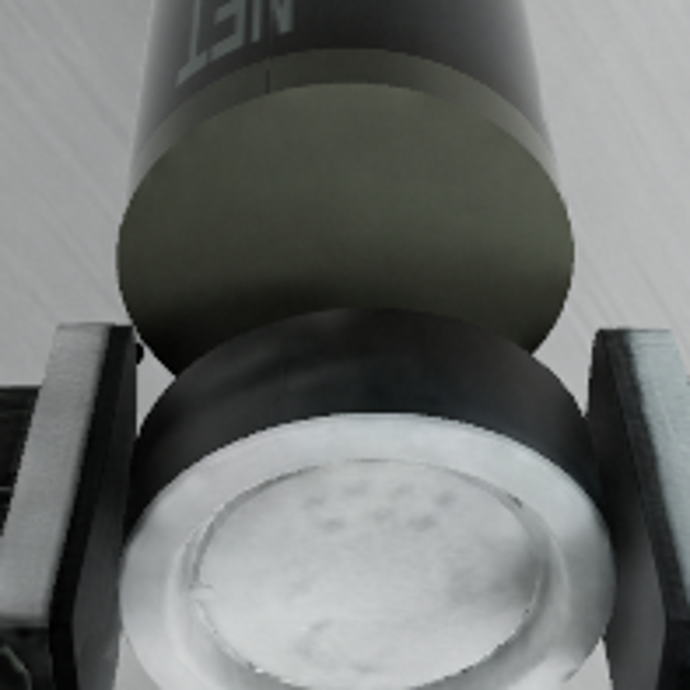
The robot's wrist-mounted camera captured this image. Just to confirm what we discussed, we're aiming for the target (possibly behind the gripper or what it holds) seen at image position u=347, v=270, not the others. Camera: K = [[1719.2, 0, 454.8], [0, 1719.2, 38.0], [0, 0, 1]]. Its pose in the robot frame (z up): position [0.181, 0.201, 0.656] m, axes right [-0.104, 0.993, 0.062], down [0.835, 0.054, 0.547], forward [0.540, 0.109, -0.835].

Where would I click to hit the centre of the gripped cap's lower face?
(364, 483)
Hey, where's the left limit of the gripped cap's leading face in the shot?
(130, 492)
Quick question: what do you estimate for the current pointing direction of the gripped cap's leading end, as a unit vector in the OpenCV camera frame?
[-0.06, -0.54, 0.84]
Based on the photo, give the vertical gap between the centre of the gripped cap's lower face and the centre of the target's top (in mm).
12.1 mm
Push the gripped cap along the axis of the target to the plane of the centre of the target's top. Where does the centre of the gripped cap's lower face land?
(362, 384)
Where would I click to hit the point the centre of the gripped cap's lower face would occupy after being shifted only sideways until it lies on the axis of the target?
(348, 366)
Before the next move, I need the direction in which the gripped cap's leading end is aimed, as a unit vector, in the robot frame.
[0.01, 0.00, -1.00]
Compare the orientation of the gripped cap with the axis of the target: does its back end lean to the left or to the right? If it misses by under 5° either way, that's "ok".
ok
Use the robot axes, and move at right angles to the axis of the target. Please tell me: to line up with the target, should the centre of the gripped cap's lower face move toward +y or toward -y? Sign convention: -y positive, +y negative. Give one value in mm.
2.4
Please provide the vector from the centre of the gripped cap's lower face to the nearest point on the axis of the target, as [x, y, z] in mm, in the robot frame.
[-13.8, -2.4, 0.0]
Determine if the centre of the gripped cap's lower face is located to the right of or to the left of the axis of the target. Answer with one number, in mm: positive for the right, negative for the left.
1.2
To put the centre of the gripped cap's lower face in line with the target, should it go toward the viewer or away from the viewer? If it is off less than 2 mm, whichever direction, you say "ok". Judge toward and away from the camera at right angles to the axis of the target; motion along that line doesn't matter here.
toward
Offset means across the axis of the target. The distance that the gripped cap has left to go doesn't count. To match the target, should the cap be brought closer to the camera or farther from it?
Closer
